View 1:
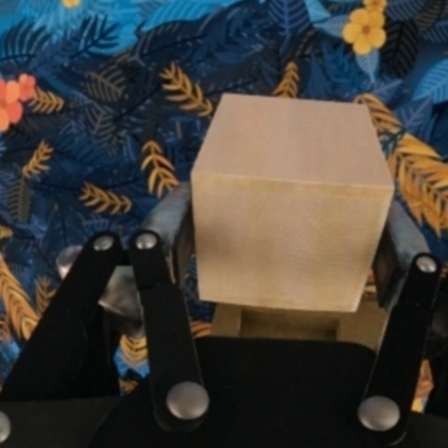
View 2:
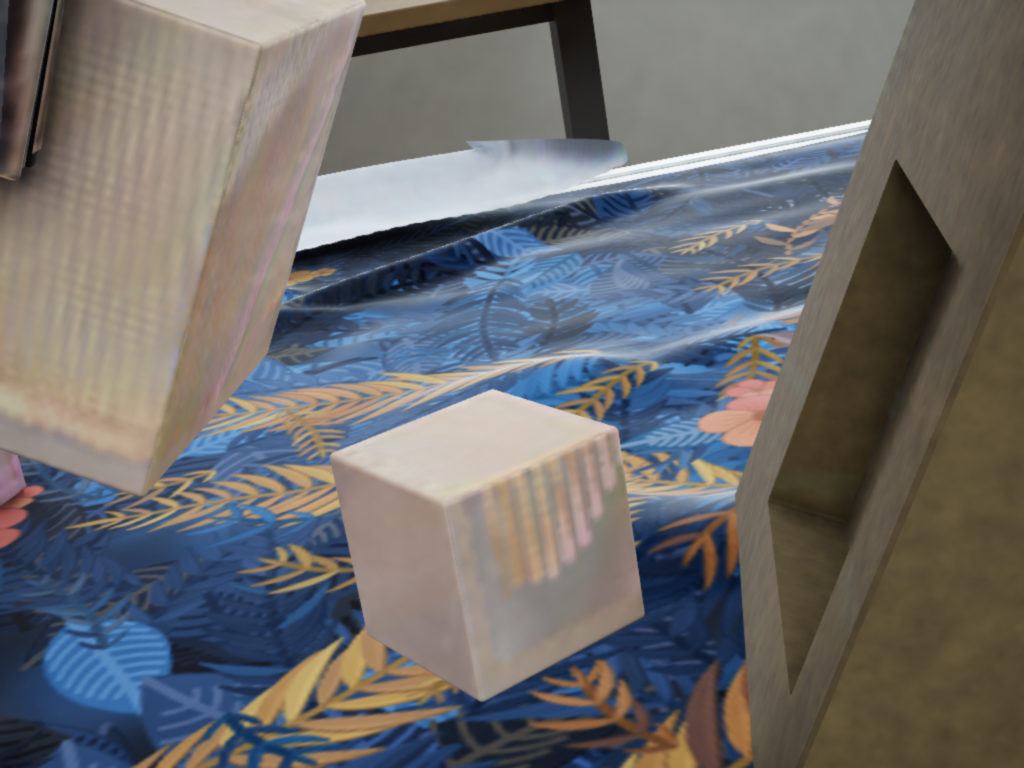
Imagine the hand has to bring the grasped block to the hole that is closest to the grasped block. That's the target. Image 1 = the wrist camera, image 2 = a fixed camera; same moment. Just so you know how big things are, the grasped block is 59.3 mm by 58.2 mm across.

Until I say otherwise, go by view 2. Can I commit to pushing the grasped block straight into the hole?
No. Swing the grasped block's back end 2 deg toward the bottom of the picture, pivoting on its leading end. Move the grasped block 11 mm to the far side. Then guide it straight in.
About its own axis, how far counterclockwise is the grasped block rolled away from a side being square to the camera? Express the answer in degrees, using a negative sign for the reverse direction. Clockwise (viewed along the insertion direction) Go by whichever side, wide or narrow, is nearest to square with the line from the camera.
-17
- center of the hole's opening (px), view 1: [287, 354]
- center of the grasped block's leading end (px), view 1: [281, 254]
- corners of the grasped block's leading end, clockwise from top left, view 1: [222, 206], [344, 216], [356, 312], [199, 300]
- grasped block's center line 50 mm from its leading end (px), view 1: [292, 156]
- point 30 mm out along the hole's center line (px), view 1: [292, 324]
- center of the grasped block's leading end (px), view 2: [265, 228]
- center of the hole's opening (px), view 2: [847, 405]
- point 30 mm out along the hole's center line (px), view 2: [644, 345]
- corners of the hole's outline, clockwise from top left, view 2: [895, 158], [962, 267], [790, 697], [767, 500]
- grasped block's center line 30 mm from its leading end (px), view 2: [55, 156]
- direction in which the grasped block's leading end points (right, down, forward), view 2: [0.95, 0.33, 0.00]
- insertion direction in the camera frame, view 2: [0.96, 0.29, -0.01]
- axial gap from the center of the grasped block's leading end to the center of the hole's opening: 84 mm
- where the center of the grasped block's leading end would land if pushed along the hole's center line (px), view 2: [864, 407]
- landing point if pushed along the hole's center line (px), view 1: [269, 357]
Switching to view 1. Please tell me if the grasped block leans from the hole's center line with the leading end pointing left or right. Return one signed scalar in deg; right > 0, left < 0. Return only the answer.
-1
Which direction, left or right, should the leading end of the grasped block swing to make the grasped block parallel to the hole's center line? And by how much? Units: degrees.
right, 1 deg
